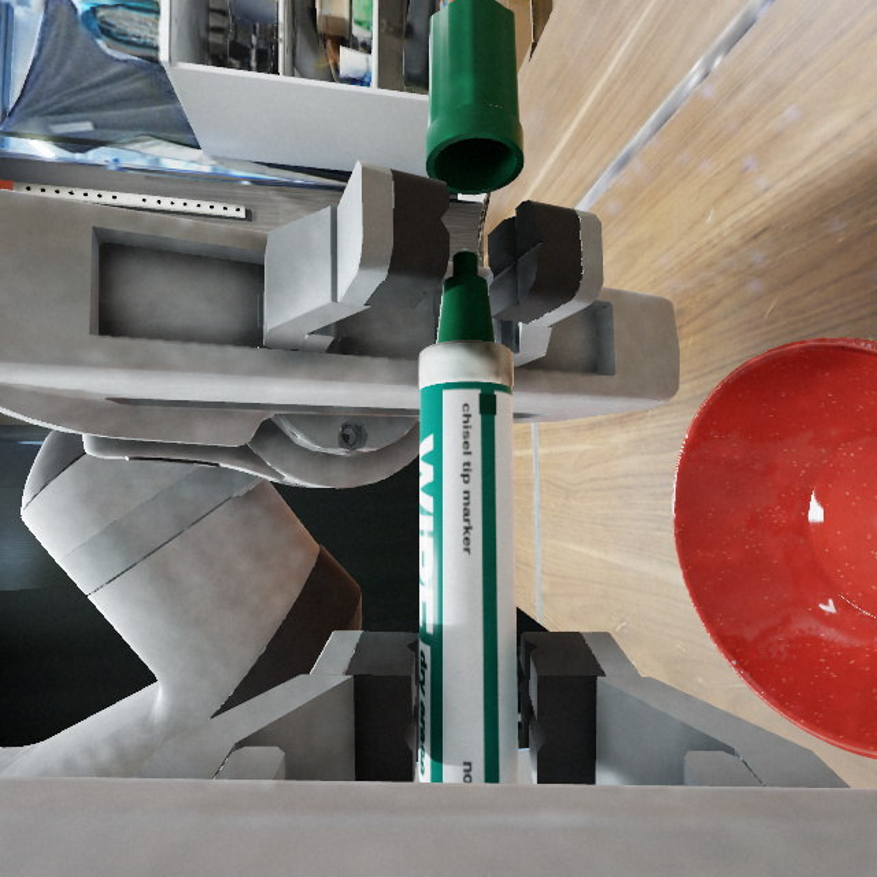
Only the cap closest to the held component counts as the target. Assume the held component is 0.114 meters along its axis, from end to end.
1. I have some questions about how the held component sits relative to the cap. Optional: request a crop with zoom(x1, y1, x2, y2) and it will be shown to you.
zoom(320, 60, 650, 390)
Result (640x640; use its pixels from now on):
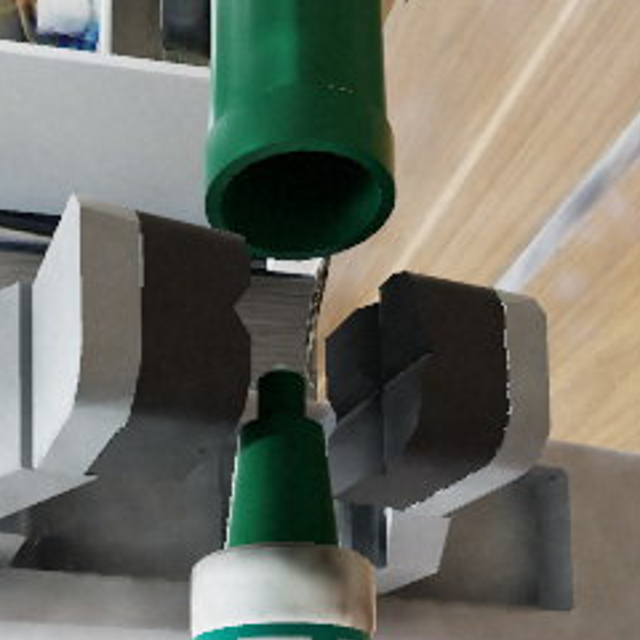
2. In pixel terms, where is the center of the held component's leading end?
(281, 361)
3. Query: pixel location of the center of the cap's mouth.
(299, 205)
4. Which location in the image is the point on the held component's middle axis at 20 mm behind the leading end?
(282, 567)
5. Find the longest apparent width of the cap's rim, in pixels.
162 px
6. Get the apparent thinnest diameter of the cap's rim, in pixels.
102 px
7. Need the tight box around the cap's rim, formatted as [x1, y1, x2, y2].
[219, 150, 380, 252]
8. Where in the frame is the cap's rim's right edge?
(381, 200)
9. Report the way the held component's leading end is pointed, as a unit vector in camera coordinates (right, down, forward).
[0.00, -0.99, 0.10]
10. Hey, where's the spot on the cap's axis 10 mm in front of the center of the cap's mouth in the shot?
(302, 308)
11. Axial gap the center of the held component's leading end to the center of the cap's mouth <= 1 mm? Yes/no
No
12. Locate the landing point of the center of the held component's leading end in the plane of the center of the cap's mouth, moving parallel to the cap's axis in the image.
(278, 228)
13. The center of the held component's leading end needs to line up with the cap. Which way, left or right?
Right
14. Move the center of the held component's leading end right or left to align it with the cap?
Right
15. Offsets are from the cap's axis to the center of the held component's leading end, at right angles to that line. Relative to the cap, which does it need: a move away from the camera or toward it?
toward
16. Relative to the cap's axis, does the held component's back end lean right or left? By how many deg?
Left, 1°
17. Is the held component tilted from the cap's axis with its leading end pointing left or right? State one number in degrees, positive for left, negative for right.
-1
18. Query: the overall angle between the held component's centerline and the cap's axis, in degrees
1°
